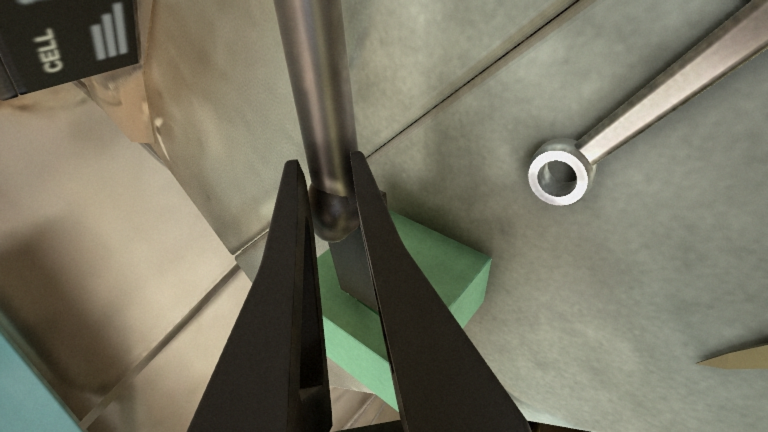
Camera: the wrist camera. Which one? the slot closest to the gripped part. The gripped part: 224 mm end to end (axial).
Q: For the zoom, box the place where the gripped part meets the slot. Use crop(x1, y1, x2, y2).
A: crop(160, 70, 500, 410)
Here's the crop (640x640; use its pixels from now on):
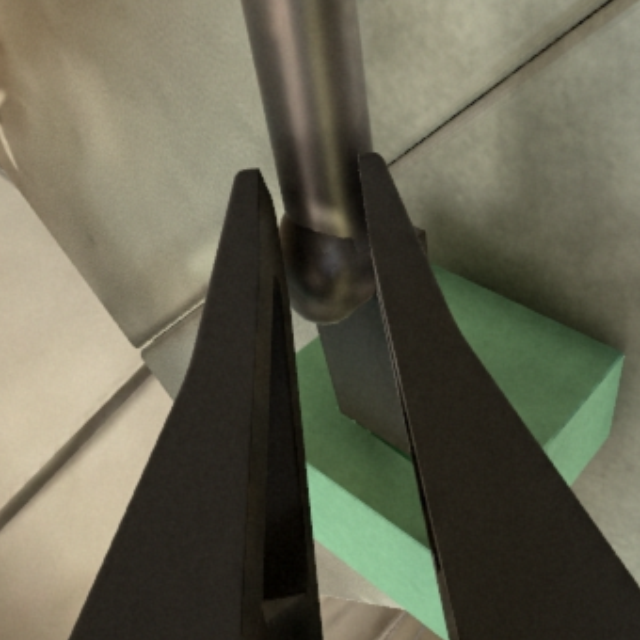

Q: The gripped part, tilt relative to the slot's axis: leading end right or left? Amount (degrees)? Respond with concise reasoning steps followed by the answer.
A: Leading end at [391, 442]
50 mm back along its center line: [359, 261]
If it were straight, that would be at [375, 261]
The difference has a component of 15.6 px left
At about 5.65 px/mm, that's 15.6 / 5.65 = 2.8 mm
Its tail end leans asin(2.8 / 50) = 3° that way, so its leading end points right
Answer: right, 3°

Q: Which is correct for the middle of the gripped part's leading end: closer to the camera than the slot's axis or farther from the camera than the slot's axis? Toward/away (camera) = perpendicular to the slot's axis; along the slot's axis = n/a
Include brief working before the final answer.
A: Leading end at [391, 442], slot at [390, 437]
Gap along the axis ≈ 5.6 mm
Pushed straight in, it lands at [392, 458]
Its miss has a component of 20.9 px closer to the camera
Scale that way ≈ 3.54 px/mm
Offset = 20.9 / 3.54 = 5.9 mm
Answer: closer

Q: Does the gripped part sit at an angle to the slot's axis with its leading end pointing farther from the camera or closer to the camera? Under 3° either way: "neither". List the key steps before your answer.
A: If it were straight, the gripped part would be seen about 39° from end-on
It's seen about 40° from end-on
Its tail end leans 40 - 39 = 1° farther from the camera, so its leading end points closer to the camera
Answer: neither
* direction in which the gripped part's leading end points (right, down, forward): [0.09, 0.78, 0.62]
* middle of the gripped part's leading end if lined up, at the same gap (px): [389, 421]
